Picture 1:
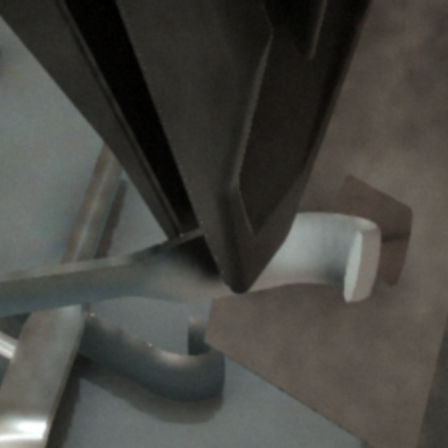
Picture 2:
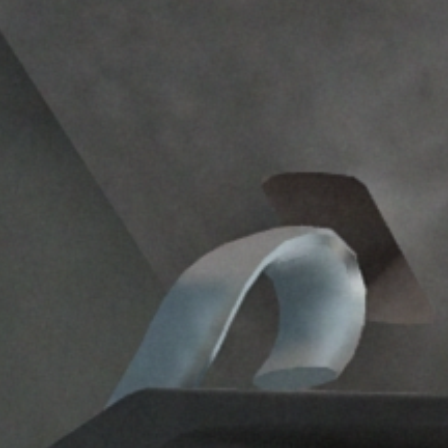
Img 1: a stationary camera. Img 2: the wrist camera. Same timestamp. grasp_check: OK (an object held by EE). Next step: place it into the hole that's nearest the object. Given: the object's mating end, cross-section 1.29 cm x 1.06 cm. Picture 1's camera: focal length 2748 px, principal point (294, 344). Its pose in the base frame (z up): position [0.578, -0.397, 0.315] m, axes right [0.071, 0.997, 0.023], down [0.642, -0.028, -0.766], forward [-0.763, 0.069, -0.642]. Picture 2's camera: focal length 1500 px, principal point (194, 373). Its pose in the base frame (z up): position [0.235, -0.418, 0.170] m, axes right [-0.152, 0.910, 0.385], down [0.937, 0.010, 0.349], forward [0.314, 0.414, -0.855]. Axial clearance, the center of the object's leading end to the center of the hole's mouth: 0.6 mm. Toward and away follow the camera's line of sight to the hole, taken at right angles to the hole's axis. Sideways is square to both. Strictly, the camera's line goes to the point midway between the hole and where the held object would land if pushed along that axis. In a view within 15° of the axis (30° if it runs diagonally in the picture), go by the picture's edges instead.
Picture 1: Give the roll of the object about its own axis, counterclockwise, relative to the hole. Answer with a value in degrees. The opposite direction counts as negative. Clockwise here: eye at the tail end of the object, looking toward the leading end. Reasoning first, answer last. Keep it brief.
Across its leading end, its midline runs from (353, 288) to (365, 217)
Matched to the hole, that would run from (349, 286) to (370, 219)
So it's rolled about 8° counterclockwise
Final answer: 8

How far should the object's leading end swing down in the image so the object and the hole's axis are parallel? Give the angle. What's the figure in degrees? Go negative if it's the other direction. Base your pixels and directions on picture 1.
-1

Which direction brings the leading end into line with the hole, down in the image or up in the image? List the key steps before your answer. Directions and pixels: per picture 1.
Leading end at (359, 253), hole at (370, 230)
Gap along the axis ≈ 0.6 mm
Pushed straight in, it lands at (362, 252)
Its miss has a component of 20.1 px down in the image
Scale that way ≈ 6.84 px/mm
Offset = 20.1 / 6.84 = 2.9 mm
Final answer: Up

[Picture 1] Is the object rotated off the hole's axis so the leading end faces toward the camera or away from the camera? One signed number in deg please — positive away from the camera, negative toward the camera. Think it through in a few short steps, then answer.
If it were straight, the object would be seen about 44° from end-on
It's seen about 31° from end-on
Its tail end leans 44 - 31 = 13° toward the camera, so its leading end points away from the camera
Final answer: 13

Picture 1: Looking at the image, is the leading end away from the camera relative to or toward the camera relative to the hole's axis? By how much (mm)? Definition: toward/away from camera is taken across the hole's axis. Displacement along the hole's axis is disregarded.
Away, 2.5 mm

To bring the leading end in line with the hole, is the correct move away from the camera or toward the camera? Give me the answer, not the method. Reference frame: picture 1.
Toward
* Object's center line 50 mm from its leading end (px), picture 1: (166, 283)
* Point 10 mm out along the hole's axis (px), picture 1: (323, 239)
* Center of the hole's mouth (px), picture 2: (347, 249)
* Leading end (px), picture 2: (308, 247)
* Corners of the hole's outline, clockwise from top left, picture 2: (253, 173), (358, 171), (443, 328), (337, 317)
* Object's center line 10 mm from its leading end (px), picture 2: (252, 343)
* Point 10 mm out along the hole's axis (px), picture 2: (266, 330)
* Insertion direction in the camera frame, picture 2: [0.66, -0.65, 0.39]
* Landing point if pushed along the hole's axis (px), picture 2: (313, 242)

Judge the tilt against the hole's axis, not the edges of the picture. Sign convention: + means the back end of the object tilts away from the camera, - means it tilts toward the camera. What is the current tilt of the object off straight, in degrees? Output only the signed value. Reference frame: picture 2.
-2

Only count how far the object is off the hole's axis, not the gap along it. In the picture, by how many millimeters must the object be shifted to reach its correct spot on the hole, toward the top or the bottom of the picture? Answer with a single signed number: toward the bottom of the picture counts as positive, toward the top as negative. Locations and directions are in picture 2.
+2.3 mm

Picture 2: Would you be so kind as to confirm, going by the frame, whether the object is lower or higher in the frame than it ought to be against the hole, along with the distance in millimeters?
Higher, 2.3 mm
